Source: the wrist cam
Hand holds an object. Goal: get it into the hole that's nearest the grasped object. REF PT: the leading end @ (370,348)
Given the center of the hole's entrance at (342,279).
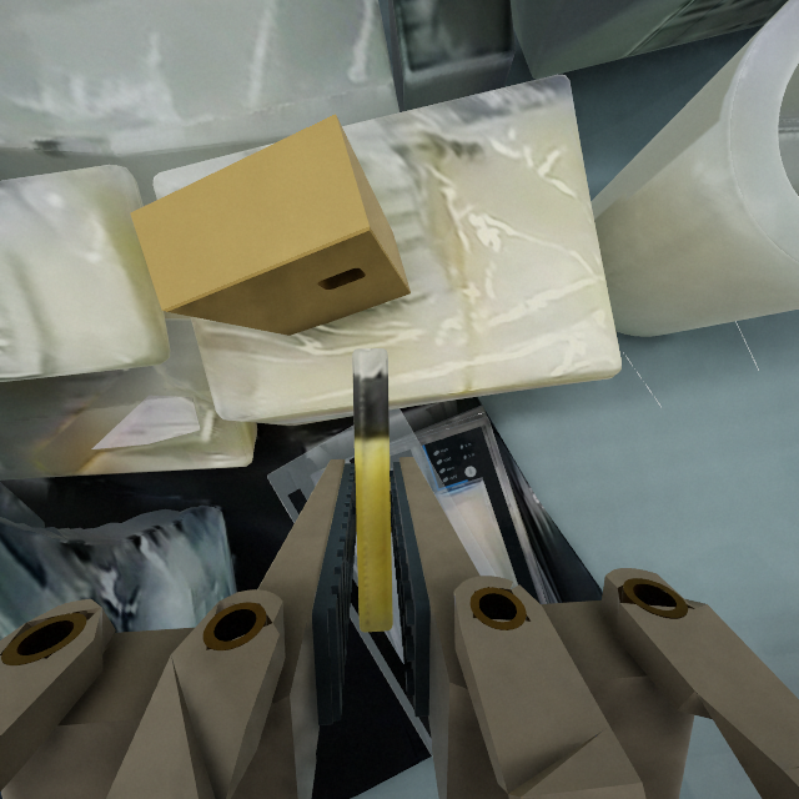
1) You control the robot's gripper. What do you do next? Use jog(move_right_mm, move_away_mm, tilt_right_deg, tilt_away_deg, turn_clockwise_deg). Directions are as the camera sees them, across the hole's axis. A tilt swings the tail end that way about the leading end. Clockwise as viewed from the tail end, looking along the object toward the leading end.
jog(-1.9, 2.8, 16, -3, -14)
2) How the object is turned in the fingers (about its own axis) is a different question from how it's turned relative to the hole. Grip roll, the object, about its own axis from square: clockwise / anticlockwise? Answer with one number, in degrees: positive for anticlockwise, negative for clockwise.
1
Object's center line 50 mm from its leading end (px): (374,519)
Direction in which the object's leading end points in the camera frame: [-0.02, -1.00, -0.07]
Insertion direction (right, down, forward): [-0.29, -0.96, -0.04]
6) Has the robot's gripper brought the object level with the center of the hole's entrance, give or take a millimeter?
No
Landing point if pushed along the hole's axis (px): (347,274)
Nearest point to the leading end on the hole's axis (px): (364,351)
